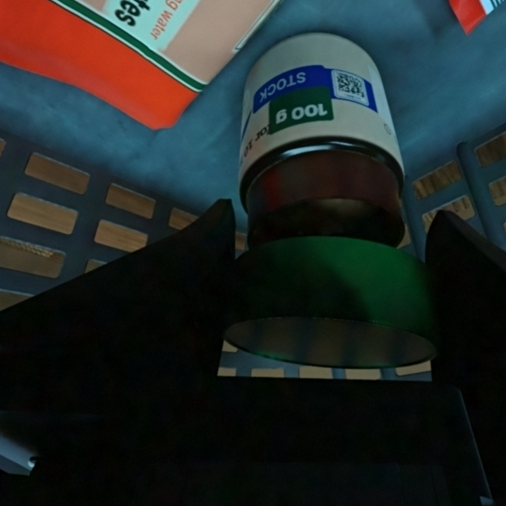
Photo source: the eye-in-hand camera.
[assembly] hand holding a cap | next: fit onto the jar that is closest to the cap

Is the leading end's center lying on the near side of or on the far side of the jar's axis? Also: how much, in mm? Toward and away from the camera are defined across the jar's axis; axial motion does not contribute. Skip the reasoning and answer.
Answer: near side, 8.2 mm

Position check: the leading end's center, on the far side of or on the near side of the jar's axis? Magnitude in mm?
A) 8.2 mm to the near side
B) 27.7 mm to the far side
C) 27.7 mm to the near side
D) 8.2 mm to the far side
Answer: A

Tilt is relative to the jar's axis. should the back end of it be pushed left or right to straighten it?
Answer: right

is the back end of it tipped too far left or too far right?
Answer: left

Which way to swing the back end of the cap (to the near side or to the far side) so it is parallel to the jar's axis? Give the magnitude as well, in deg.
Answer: far side, 1°

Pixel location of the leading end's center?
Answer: (331, 286)

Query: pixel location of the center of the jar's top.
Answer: (325, 242)

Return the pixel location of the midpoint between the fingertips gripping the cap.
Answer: (334, 223)

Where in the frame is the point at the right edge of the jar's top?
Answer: (405, 235)

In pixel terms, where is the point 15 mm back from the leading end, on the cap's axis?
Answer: (328, 330)

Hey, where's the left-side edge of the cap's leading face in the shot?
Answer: (235, 281)

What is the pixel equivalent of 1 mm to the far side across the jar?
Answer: 1.3

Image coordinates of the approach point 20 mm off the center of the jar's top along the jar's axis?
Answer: (330, 292)

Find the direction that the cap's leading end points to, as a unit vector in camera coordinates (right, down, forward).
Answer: [0.09, -0.88, 0.46]

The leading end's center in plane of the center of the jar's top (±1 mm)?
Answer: no

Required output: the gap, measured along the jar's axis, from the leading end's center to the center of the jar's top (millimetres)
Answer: 21.0 mm

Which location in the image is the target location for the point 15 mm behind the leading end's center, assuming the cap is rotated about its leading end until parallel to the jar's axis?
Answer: (335, 331)

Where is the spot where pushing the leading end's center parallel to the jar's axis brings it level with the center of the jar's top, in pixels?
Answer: (325, 231)
